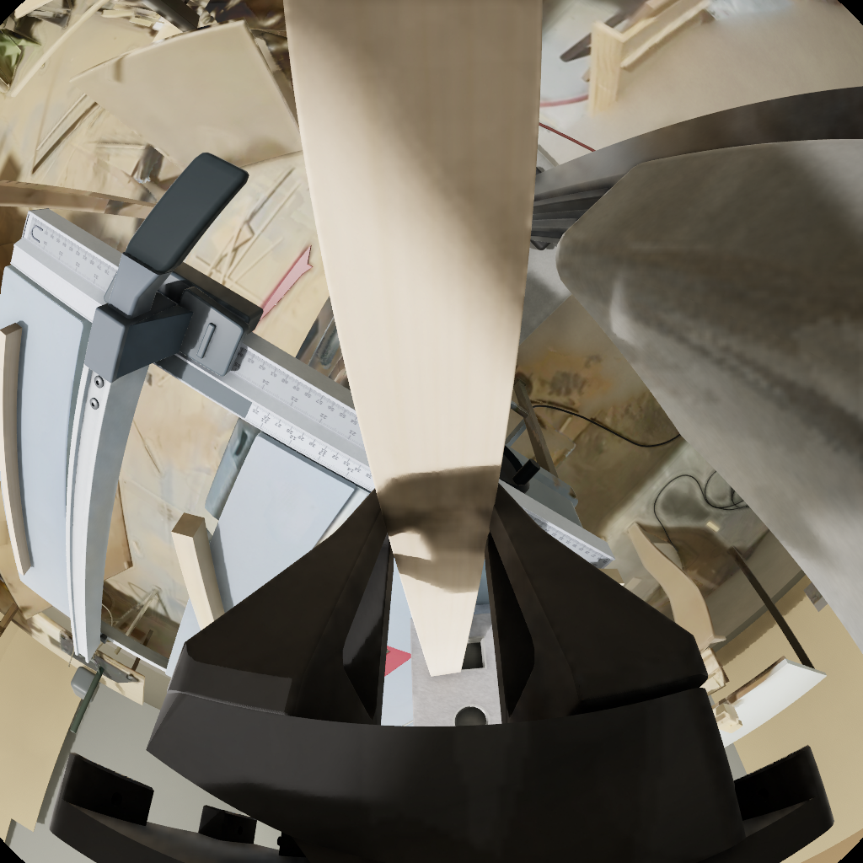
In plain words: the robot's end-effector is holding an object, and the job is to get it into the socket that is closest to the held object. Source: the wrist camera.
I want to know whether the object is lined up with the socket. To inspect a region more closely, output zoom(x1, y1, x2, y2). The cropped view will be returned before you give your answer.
zoom(360, 580, 510, 730)
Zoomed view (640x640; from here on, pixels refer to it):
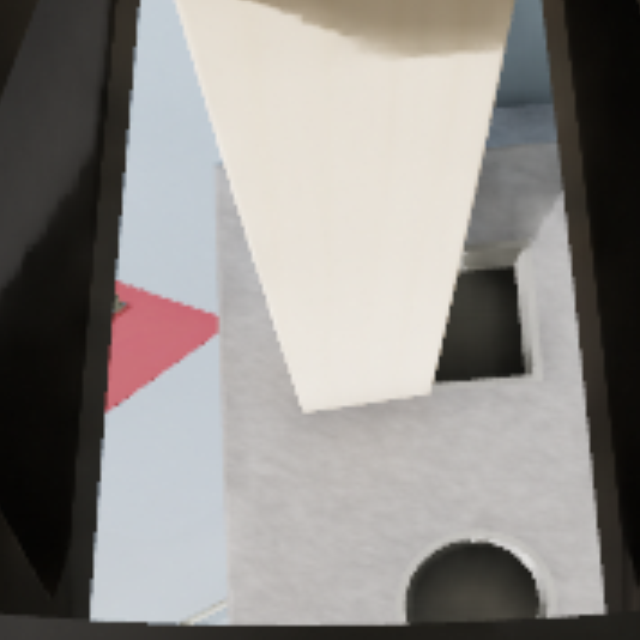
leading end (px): (357, 348)
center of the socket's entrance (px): (455, 316)
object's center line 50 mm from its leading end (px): (355, 305)
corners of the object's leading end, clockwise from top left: (286, 302), (411, 284), (430, 393), (302, 412)
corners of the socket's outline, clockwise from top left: (377, 257), (522, 246), (534, 374), (385, 386)
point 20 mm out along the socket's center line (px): (458, 301)
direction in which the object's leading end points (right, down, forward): [0.04, 0.66, 0.75]
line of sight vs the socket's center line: 9 degrees
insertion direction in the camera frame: [0.05, 0.65, 0.76]
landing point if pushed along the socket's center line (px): (357, 348)
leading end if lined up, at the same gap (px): (455, 316)
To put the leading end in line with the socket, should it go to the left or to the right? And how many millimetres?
right, 19.9 mm
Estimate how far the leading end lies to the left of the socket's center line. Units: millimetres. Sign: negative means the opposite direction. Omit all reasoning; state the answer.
19.9
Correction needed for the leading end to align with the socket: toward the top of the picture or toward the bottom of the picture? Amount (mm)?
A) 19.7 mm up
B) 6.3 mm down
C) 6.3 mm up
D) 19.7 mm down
C
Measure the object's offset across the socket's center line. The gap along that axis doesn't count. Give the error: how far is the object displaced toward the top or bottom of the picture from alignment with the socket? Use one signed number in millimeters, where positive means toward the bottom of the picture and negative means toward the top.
+6.3 mm
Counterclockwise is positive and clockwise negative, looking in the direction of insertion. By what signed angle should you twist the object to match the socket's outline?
-6°
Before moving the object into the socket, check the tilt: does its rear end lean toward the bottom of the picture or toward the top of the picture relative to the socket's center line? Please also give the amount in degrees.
up, 1 degree
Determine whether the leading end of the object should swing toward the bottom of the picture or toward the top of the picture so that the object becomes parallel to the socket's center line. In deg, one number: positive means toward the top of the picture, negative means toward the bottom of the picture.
1
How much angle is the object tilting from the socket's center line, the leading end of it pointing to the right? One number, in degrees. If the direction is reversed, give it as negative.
-1
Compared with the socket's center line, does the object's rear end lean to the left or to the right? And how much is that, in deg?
right, 1 degree
